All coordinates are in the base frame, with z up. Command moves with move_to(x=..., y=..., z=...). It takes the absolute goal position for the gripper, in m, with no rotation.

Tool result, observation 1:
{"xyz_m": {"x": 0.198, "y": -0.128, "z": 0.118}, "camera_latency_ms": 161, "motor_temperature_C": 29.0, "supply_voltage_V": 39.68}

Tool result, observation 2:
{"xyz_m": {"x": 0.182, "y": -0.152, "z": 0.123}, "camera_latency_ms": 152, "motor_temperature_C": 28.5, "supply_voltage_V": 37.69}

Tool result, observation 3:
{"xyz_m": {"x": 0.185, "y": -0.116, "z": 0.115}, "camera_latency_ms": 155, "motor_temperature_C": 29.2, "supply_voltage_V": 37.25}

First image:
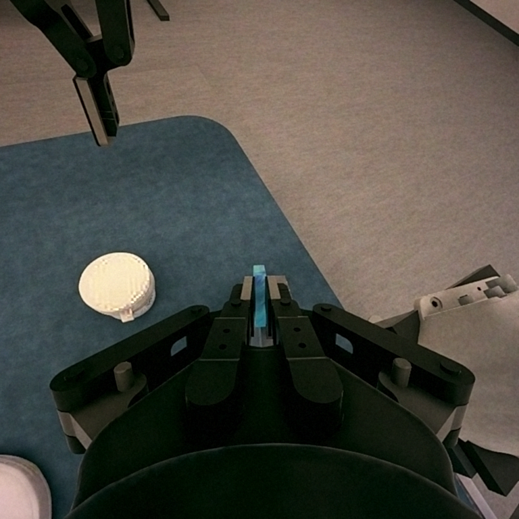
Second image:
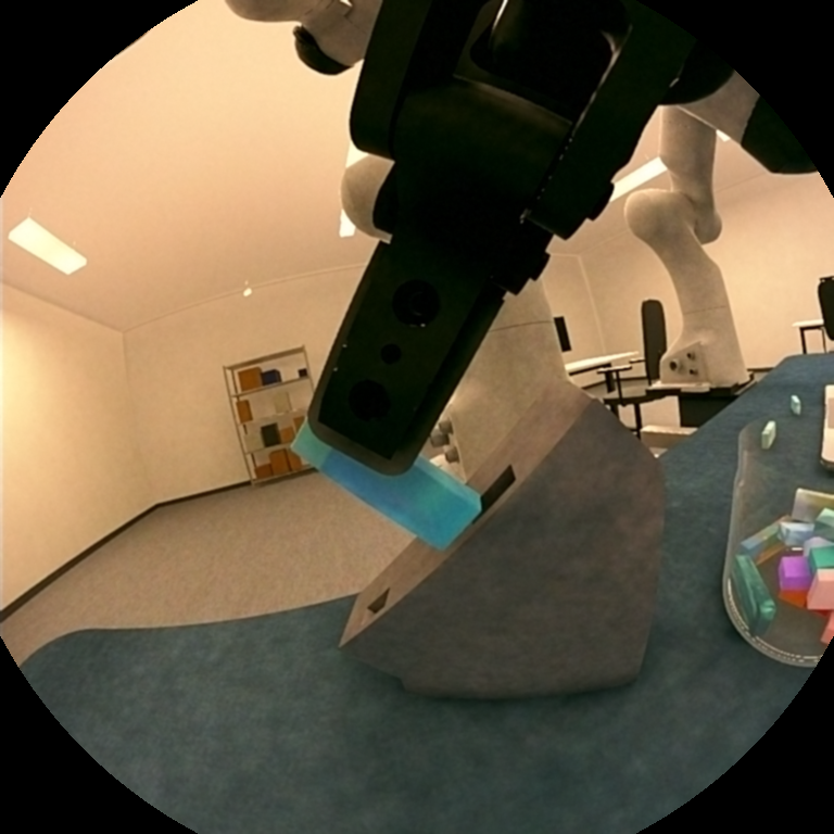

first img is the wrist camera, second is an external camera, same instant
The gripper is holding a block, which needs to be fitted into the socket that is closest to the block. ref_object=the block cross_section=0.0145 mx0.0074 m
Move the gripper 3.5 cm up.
move_to(x=0.185, y=-0.116, z=0.150)
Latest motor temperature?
29.2 C
